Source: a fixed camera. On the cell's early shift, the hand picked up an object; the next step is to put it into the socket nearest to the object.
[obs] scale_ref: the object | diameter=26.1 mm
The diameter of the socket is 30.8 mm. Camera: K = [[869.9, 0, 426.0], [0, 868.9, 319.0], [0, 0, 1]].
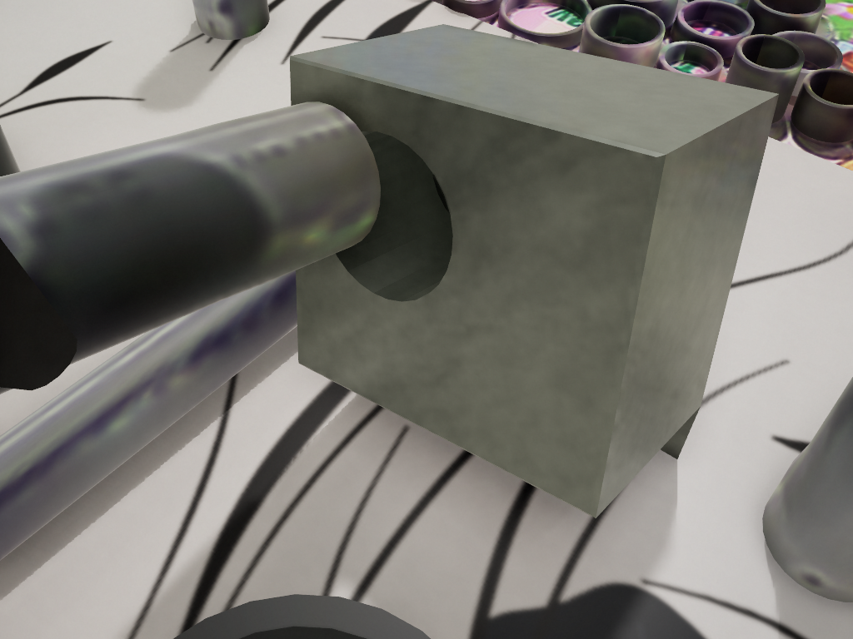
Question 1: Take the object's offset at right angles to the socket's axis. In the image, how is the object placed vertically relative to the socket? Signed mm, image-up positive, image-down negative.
+10.5 mm
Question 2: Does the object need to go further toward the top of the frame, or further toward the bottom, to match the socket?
Further toward the bottom
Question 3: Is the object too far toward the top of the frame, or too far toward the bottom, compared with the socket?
Too far toward the top
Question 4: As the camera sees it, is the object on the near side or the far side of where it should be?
the far side
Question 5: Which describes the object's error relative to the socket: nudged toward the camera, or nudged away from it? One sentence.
It's nudged away from the camera.
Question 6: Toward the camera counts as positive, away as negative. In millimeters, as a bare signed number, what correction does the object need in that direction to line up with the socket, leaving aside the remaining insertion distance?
6.8
